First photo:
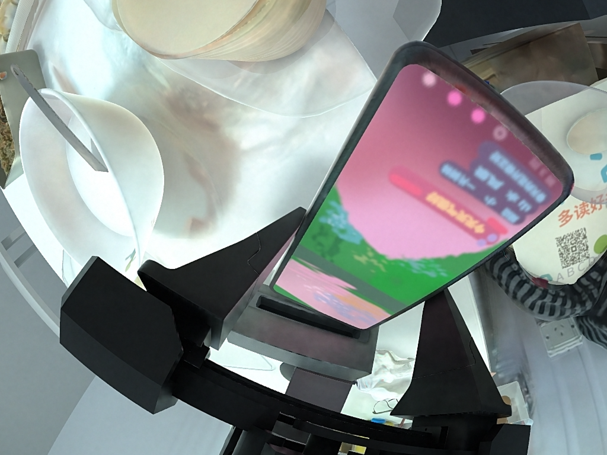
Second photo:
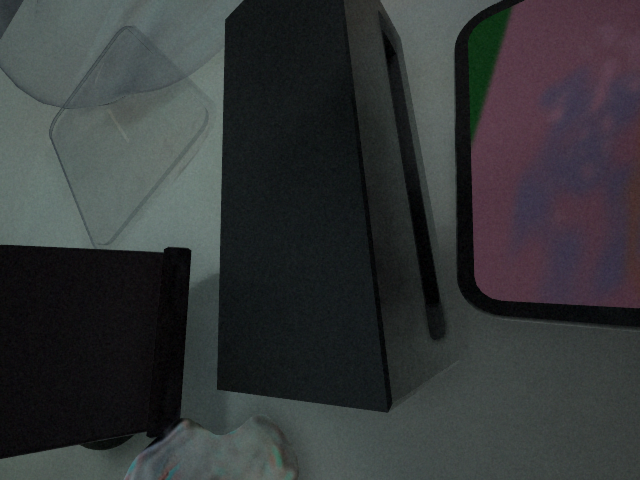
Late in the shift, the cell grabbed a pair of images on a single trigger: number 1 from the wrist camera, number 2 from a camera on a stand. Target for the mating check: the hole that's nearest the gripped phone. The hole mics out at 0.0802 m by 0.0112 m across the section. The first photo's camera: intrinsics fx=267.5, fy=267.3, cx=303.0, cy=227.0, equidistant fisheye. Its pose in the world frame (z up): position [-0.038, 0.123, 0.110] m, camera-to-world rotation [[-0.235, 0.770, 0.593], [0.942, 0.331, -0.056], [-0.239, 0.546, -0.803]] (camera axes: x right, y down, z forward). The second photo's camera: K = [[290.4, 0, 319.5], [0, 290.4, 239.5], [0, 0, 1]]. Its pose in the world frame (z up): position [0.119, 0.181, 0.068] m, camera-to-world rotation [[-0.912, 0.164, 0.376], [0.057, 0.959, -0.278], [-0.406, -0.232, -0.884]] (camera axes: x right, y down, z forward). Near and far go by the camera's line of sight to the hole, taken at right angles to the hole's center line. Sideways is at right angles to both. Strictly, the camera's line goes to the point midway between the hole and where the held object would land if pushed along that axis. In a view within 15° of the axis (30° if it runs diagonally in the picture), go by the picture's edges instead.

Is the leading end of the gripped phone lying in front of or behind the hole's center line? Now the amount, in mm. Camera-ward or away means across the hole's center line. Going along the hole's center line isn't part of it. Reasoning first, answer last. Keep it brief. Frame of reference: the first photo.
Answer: The first photo: leading end at (319, 307), hole at (309, 317)
The second photo: leading end at (457, 160), hole at (408, 156)
Let g be the gap along the axis, d the offset away from the first photo's camera, and s the offset to the right in the first photo
s ≈ 2.1 mm
In the first photo it looks 9.7 mm out along the axis: 0.39 g + 0.92 d - 0.01 s = 9.7
In the second photo it looks 11.1 mm out along the axis: 0.97 g + 0.18 d - 0.17 s = 11.1
Solving: g = 10.7 mm, d = 6.0 mm
=> 6.0 mm behind

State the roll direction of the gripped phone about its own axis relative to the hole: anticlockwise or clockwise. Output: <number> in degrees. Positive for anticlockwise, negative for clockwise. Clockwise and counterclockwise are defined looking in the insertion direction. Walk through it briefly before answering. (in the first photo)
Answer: Across its leading end, its midline runs from (273, 286) to (361, 325)
Matched to the hole, that would run from (272, 288) to (362, 323)
So it's rolled about 3° clockwise
=> -3

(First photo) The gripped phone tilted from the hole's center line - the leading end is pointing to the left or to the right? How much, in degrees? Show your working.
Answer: Leading end at (319, 307)
50 mm back along its center line: (351, 279)
If it were straight, that would be at (339, 273)
The difference has a component of 13.8 px to the right
At about 1.8 px/mm, that's 13.8 / 1.8 = 7.7 mm
Its rear end leans asin(7.7 / 50) = 9° that way, so its leading end points to the left
=> 9° left

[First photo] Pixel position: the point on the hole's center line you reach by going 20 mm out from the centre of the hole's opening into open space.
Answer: (315, 307)

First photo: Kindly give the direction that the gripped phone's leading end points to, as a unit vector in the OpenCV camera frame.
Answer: [-0.32, 0.56, 0.77]

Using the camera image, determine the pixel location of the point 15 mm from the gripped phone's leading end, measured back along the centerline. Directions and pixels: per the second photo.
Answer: (528, 145)

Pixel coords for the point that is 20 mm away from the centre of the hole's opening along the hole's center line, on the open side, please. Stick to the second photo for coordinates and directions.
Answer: (492, 123)

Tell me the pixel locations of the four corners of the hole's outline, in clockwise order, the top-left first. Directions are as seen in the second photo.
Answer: (381, 27), (396, 52), (440, 307), (426, 307)

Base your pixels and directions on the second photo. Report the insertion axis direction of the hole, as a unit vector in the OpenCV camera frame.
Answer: [-0.80, 0.21, 0.57]

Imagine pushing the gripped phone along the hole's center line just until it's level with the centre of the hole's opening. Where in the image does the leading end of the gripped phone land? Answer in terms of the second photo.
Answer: (417, 174)

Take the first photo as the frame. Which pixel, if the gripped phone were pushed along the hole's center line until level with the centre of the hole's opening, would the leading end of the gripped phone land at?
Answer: (315, 312)
